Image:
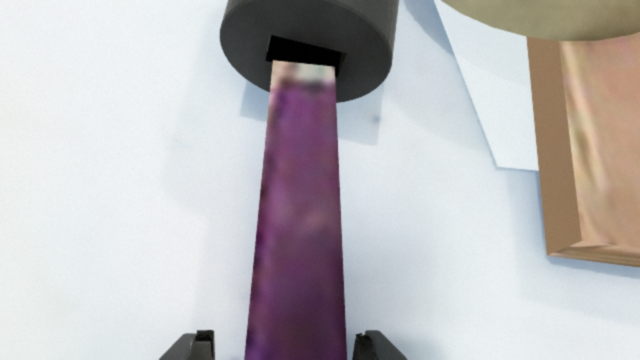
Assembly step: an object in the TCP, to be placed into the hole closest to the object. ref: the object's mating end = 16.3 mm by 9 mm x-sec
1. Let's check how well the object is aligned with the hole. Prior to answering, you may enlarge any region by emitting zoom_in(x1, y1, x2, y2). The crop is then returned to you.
zoom_in(100, 0, 450, 350)
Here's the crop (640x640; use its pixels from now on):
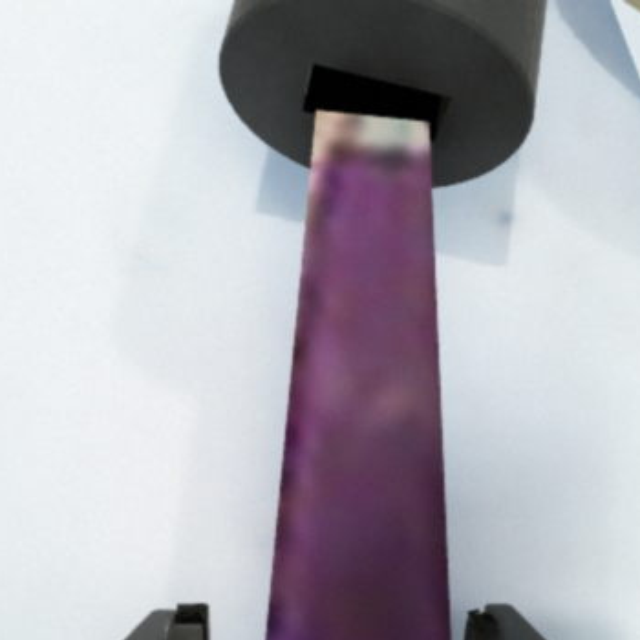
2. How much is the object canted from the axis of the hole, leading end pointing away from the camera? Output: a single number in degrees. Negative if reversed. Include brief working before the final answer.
If it were straight, the object would be seen about 56° from end-on
It's seen about 55° from end-on
Its rear end leans 56 - 55 = 1° towards the camera, so its leading end points away from the camera
=> +1
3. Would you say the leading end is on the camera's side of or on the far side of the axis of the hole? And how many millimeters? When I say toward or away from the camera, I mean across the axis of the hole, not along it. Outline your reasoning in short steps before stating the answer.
Leading end at (371, 135), hole at (374, 104)
Gap along the axis ≈ 2.3 mm
Pushed straight in, it lands at (374, 119)
Its miss has a component of 15.2 px away from the camera
Scale that way ≈ 4.74 px/mm
Offset = 15.2 / 4.74 = 3.2 mm
=> Far side, 3.2 mm
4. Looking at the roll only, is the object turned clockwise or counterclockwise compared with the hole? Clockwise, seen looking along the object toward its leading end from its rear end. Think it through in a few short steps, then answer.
Across its leading end, its midline runs from (316, 132) to (425, 138)
Matched to the hole, that would run from (316, 128) to (424, 141)
So it's rolled about 7° counterclockwise
=> Counterclockwise
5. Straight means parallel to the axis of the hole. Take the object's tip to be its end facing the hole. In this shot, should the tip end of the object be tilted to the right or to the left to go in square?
It should be tilted to the right.
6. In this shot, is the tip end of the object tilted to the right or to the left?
It's tilted to the left.
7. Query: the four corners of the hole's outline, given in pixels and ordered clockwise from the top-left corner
(310, 63), (451, 97), (433, 142), (302, 111)
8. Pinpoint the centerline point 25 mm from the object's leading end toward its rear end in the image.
(365, 316)
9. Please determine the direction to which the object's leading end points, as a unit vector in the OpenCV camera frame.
[0.01, -0.91, 0.41]
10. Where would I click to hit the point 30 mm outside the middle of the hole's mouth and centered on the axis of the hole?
(332, 324)
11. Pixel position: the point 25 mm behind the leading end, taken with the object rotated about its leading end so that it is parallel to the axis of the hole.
(336, 314)
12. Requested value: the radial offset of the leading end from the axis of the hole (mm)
3.2 mm
